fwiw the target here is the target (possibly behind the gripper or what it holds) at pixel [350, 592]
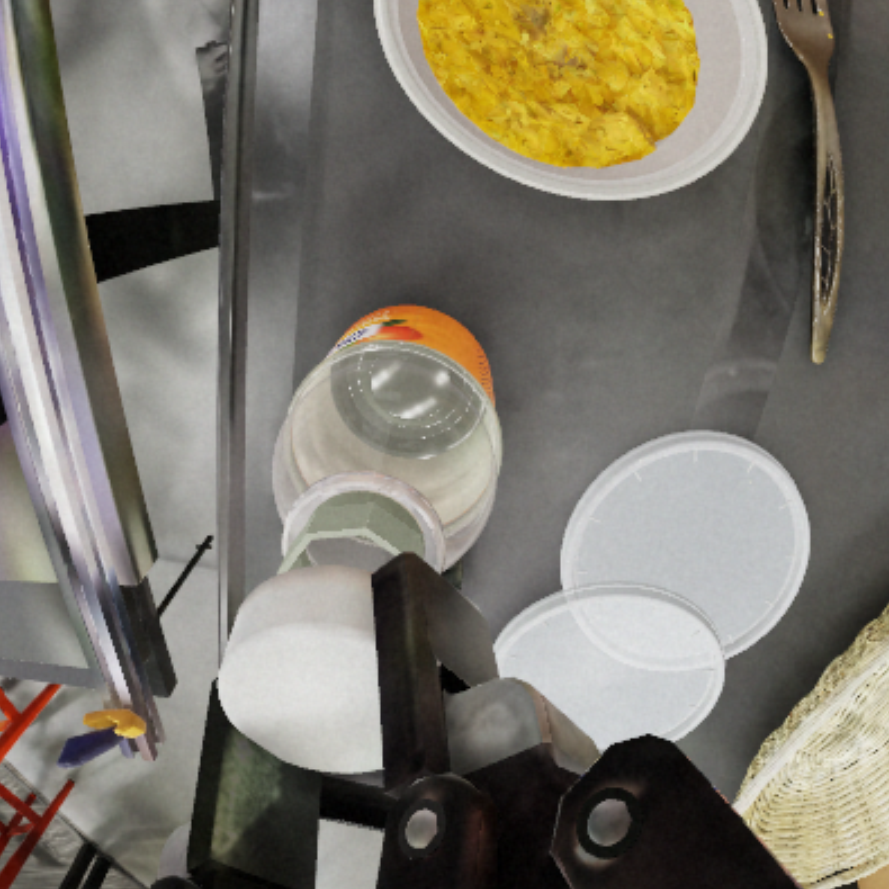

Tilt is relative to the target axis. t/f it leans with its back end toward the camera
false
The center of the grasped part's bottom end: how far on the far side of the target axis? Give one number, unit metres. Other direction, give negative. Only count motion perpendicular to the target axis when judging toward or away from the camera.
-0.0032
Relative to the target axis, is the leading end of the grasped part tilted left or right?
left
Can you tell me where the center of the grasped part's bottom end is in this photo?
x=337, y=647
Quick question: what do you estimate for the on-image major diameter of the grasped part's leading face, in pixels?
210
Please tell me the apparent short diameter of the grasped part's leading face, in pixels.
148
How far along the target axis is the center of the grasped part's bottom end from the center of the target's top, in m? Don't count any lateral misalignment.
0.0203 m
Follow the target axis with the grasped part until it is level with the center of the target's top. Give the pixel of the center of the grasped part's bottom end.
x=357, y=579
